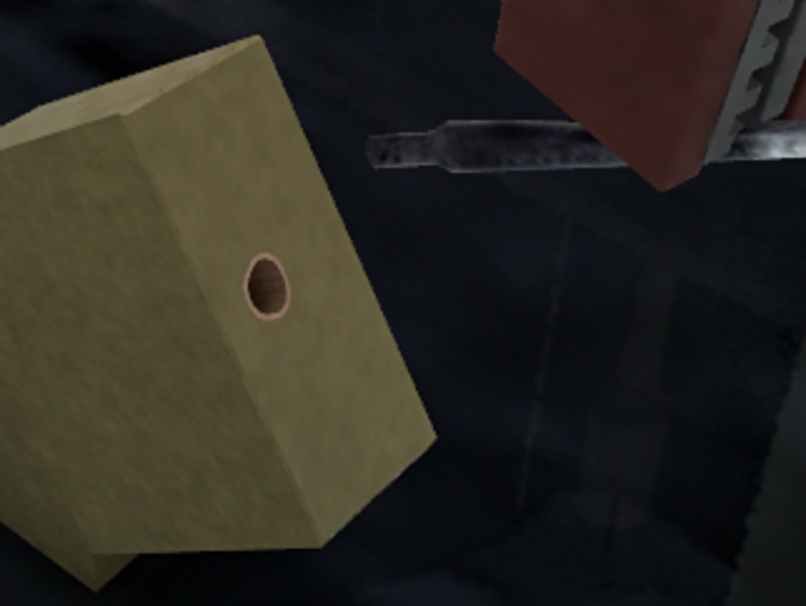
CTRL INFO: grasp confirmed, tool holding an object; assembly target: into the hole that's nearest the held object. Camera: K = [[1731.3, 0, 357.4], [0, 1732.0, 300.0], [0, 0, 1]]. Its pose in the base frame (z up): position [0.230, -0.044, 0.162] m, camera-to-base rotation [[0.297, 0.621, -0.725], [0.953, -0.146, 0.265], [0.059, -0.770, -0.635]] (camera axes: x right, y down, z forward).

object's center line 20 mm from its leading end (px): (539, 142)
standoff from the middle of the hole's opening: 13.6 mm
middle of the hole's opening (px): (267, 286)
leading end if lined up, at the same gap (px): (370, 268)
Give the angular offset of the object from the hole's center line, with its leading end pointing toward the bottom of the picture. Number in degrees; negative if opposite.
-7.3
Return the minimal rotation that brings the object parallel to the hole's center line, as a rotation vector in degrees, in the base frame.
[1, -7, 5]
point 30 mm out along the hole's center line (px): (512, 242)
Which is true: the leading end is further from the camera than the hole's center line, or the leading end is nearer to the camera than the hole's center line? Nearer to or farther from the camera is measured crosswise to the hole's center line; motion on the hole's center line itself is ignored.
further
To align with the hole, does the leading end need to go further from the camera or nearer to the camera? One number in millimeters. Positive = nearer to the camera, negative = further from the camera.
3.4
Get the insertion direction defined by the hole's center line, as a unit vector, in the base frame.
[-0.64, -0.52, -0.57]
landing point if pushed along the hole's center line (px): (270, 176)
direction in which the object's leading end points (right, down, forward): [-0.69, -0.02, 0.72]
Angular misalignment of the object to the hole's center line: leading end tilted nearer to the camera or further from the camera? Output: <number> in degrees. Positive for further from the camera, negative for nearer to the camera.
4.3
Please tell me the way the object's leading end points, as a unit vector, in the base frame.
[-0.74, -0.46, -0.48]
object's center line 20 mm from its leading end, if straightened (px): (545, 109)
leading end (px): (372, 152)
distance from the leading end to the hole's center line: 10.8 mm
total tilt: 8.5°
